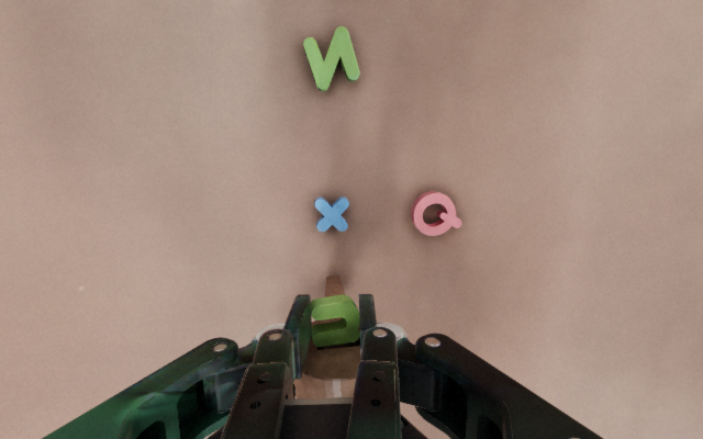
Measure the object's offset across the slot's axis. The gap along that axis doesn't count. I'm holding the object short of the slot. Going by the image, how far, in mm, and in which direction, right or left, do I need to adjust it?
2 mm, right

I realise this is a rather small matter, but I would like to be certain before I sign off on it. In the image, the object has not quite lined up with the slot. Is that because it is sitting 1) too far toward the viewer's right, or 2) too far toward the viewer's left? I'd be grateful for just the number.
2

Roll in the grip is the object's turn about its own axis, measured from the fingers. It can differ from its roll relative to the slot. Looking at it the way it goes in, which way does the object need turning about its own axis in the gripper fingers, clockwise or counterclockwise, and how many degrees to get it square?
13° clockwise

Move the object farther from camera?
Yes

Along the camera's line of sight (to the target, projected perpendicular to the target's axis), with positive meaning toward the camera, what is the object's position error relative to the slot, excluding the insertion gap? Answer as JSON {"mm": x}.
{"mm": 2}

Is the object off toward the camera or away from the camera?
toward the camera

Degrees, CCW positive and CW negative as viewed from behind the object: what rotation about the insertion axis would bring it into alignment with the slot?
-8°

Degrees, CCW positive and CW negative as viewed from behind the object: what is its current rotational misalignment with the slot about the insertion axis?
8°

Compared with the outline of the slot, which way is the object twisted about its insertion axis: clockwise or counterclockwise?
It's twisted counterclockwise.
